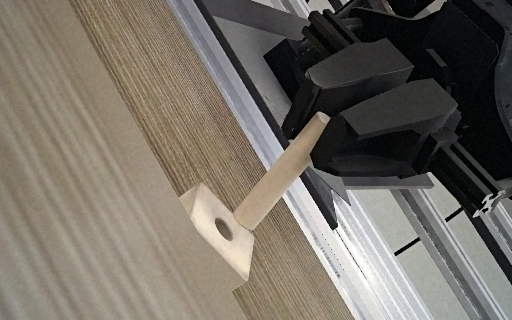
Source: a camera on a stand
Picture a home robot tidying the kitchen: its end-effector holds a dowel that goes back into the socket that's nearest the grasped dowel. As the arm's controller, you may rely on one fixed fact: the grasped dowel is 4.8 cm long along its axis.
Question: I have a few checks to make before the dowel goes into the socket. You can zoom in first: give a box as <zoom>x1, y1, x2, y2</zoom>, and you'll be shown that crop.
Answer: <zoom>170, 130, 350, 310</zoom>
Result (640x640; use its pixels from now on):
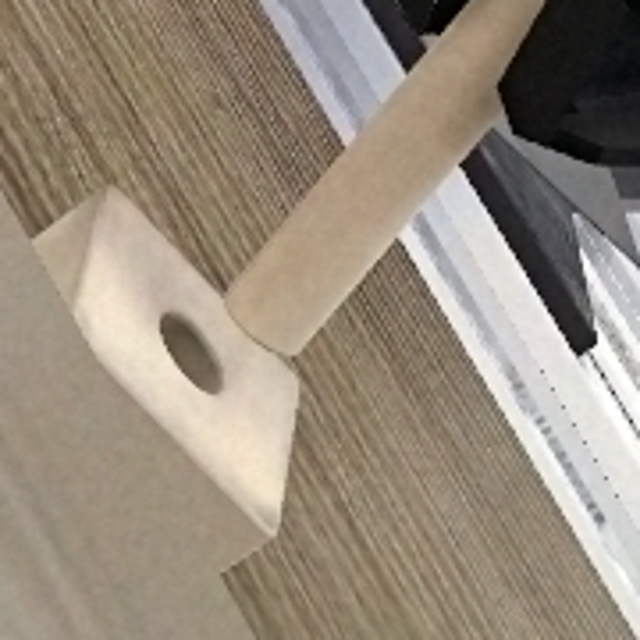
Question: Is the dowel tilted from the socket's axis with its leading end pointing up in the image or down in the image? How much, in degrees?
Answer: down, 13°
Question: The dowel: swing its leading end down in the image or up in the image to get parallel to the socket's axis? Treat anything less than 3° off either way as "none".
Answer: up
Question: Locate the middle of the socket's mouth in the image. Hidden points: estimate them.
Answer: x=194, y=351
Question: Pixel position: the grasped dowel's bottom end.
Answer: x=259, y=325
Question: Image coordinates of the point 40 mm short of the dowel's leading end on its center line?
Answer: x=513, y=25
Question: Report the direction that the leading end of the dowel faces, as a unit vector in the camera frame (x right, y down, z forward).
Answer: [-0.61, 0.73, 0.32]
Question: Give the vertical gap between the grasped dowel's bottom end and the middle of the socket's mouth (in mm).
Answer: 8 mm
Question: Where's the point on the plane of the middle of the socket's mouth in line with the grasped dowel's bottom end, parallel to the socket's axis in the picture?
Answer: x=198, y=369
